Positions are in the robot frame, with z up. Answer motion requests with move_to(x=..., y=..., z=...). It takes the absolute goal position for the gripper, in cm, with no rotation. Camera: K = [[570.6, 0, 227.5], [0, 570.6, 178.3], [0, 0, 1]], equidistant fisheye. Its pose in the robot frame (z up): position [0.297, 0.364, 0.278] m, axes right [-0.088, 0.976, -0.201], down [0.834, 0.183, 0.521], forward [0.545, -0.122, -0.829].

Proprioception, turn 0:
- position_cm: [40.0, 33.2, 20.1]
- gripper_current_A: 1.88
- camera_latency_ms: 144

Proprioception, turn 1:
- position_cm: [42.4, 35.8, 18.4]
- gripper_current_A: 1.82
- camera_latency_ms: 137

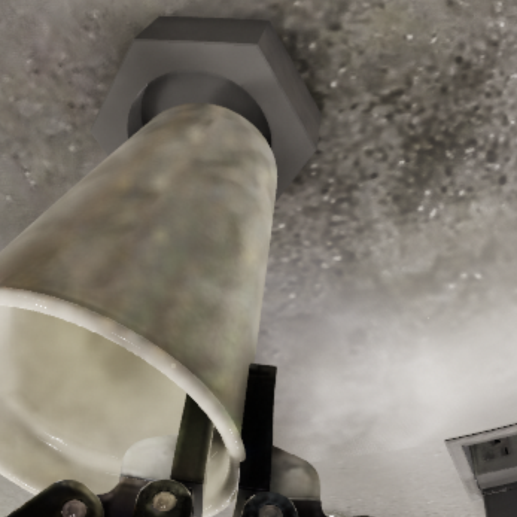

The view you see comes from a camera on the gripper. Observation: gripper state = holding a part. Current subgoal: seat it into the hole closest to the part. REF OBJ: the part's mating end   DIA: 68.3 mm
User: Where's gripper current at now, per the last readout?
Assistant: 1.82 A
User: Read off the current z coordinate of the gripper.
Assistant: 18.4
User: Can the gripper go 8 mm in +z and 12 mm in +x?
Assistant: move_to(x=43.6, y=35.8, z=19.2)
